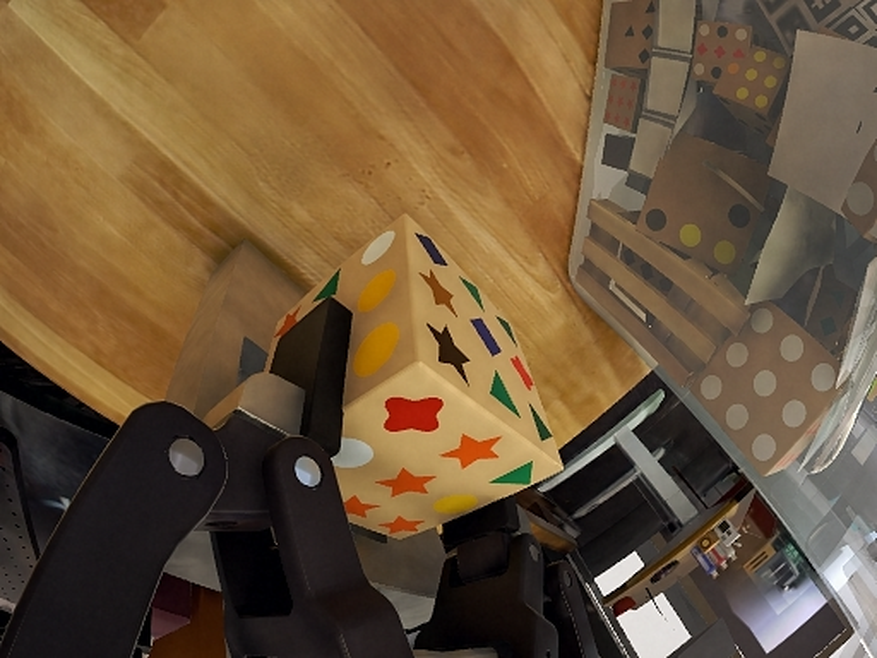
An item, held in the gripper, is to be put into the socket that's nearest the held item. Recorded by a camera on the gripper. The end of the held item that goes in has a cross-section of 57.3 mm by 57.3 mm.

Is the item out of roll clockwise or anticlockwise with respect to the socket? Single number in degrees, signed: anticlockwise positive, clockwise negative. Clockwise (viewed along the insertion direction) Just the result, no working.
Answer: -1
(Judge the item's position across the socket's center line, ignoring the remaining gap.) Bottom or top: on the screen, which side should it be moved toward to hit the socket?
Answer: top
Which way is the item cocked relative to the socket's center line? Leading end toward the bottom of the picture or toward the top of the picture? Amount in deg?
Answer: Up, 4°
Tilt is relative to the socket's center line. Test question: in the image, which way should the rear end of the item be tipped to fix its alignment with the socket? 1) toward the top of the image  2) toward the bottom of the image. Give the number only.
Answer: 1
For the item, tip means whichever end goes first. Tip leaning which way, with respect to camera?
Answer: Away from the camera.
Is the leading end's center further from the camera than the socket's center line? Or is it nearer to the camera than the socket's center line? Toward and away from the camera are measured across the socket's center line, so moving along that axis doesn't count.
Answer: Nearer
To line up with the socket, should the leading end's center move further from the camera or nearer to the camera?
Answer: Further
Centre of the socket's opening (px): [310, 439]
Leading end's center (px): [332, 433]
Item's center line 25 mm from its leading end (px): [390, 397]
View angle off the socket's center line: 60°
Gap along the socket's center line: 10.4 mm
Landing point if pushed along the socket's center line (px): [309, 450]
